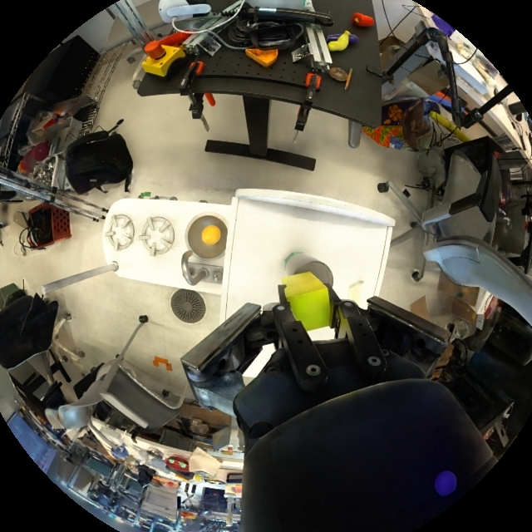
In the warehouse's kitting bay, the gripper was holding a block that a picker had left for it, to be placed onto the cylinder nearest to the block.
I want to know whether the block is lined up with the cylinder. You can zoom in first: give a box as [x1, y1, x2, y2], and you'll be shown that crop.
[240, 220, 370, 350]
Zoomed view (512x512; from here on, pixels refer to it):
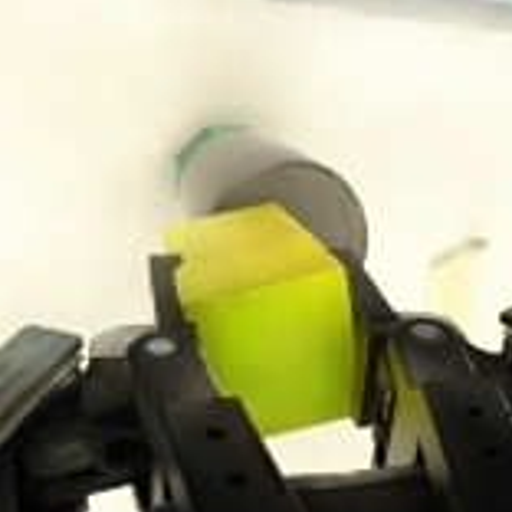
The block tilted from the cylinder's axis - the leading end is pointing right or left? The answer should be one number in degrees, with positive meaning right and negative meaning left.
1.4
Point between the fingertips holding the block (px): [249, 294]
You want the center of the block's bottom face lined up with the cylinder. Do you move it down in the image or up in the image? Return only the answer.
Up
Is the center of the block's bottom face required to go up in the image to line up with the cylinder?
Yes
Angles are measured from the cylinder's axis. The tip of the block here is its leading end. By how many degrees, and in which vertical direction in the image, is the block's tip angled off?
2.1° down
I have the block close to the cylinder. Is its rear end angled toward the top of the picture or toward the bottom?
Top
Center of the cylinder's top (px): [289, 247]
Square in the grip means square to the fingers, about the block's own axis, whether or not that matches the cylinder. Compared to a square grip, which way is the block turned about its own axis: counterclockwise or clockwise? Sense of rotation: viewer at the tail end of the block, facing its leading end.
Counterclockwise
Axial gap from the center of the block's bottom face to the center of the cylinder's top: 3.5 mm
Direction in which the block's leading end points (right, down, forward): [0.00, -0.16, 0.99]
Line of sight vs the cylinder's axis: 21.5 degrees
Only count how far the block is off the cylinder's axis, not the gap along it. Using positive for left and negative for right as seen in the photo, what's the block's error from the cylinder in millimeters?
+16.1 mm
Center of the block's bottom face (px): [228, 271]
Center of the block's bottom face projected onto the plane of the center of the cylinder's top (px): [226, 267]
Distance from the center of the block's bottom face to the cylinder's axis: 16.8 mm
